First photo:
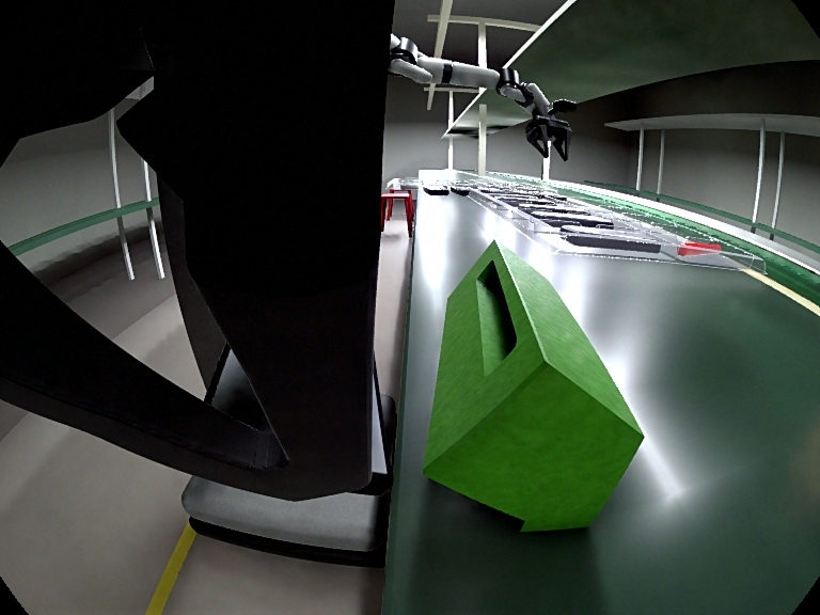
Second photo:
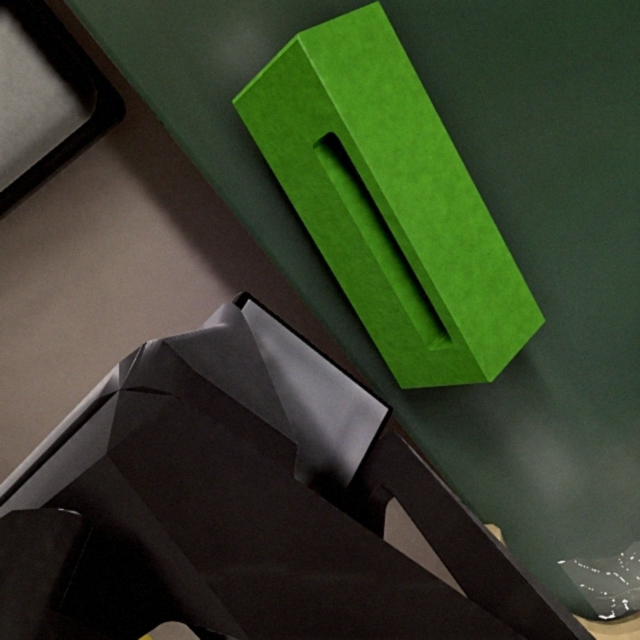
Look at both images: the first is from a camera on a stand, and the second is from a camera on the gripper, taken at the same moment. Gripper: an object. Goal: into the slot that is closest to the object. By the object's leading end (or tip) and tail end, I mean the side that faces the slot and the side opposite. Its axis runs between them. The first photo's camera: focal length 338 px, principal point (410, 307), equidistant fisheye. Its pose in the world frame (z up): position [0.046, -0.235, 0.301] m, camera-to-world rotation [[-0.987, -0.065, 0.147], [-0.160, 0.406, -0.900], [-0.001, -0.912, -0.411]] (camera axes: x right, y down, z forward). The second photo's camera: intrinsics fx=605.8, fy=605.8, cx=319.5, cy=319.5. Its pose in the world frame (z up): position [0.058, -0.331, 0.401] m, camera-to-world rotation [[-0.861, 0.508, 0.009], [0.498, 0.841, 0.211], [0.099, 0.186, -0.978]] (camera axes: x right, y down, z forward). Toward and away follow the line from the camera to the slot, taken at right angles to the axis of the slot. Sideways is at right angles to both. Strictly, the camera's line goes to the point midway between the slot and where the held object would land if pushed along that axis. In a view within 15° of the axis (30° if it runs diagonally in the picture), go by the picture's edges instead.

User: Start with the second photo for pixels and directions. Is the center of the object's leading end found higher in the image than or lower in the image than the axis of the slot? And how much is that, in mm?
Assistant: lower, 9.8 mm

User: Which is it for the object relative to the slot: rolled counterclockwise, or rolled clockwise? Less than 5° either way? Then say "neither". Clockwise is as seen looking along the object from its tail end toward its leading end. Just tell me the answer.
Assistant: neither

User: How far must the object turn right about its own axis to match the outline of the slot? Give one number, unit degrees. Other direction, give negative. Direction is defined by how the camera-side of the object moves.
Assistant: +1

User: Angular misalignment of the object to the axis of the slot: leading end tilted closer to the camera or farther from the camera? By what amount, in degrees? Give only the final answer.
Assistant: closer, 10°

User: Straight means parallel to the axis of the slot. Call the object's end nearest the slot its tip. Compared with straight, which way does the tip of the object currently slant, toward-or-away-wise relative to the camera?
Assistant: Toward the camera

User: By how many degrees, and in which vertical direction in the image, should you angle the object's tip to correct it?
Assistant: 19° down

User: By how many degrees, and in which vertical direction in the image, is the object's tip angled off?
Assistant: 19° up

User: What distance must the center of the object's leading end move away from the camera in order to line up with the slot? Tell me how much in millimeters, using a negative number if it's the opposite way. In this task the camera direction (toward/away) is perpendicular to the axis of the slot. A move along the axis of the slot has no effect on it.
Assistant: -30.3

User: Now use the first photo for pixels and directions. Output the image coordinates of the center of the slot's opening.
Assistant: (490, 301)

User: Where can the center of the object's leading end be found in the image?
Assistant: (374, 389)

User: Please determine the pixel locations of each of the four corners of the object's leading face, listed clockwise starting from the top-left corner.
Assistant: (371, 316), (396, 485), (382, 499), (363, 331)

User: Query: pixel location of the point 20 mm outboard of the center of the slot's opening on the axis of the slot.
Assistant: (422, 252)

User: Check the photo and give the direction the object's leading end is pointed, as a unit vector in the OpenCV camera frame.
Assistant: [0.87, 0.32, 0.38]

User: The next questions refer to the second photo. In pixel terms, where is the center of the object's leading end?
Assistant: (320, 352)

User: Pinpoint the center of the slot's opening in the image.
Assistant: (384, 247)

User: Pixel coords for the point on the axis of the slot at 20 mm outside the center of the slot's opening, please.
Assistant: (324, 293)

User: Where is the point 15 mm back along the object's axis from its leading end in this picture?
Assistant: (289, 403)

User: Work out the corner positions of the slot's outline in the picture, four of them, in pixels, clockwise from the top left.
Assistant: (310, 145), (333, 128), (456, 347), (428, 351)

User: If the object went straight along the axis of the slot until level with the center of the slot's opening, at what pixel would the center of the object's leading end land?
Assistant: (349, 327)

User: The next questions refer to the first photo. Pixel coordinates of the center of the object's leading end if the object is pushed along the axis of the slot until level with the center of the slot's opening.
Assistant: (418, 416)

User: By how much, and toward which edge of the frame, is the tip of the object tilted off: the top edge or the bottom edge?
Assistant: 14° toward the top edge

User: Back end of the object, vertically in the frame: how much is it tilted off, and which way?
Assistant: 14°, down

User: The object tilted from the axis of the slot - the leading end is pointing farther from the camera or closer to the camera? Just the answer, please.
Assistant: farther

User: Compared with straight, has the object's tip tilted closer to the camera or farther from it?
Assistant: Farther from the camera.

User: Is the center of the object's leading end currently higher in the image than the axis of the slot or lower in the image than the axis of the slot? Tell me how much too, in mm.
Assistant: lower, 31.7 mm

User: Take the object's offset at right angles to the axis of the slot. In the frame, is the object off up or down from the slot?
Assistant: down
